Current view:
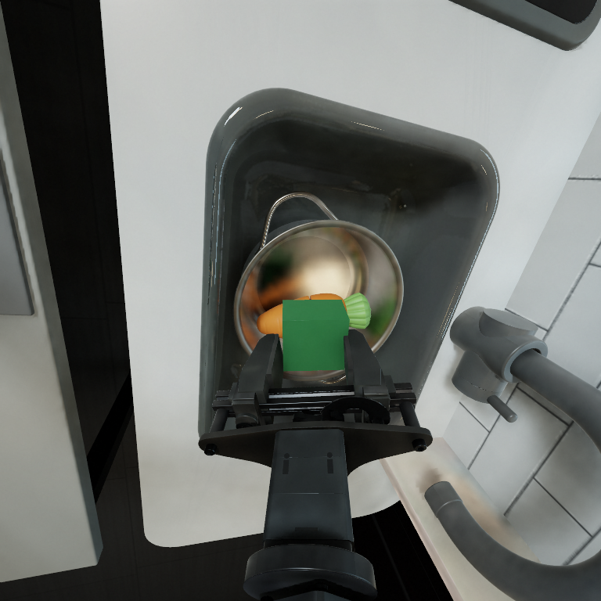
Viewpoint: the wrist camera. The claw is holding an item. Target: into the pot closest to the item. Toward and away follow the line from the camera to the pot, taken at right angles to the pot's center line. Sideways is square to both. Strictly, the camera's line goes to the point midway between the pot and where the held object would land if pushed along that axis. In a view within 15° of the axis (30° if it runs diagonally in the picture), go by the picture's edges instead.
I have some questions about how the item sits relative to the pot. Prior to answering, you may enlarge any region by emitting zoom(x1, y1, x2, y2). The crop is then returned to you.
zoom(70, 200, 390, 520)
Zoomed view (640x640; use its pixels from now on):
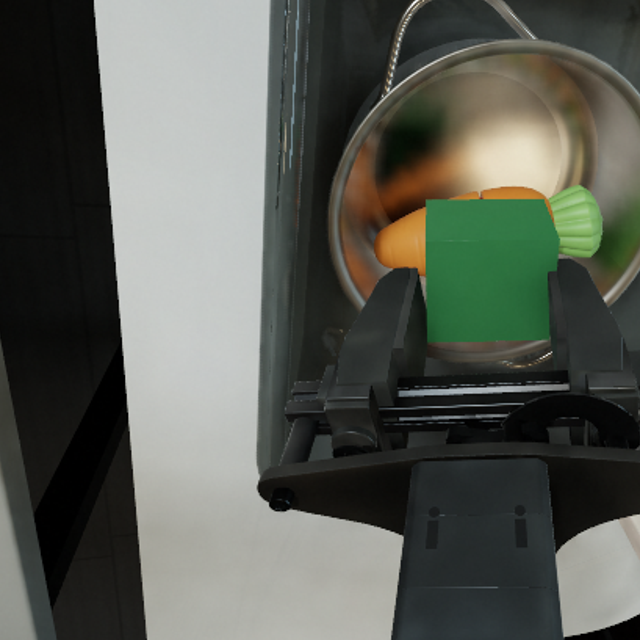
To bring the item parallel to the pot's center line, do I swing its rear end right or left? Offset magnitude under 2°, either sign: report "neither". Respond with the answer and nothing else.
right
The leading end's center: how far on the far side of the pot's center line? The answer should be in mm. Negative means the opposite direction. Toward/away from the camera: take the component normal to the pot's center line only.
0.6
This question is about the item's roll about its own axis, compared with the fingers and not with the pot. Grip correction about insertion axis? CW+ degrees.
-7°
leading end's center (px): (483, 247)
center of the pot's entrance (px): (508, 221)
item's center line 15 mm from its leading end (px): (487, 272)
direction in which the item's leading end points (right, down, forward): [-0.05, -0.45, 0.89]
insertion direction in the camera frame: [-0.23, -0.40, 0.89]
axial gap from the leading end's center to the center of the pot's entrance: 4.3 mm
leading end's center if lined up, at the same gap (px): (512, 227)
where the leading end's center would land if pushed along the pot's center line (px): (480, 241)
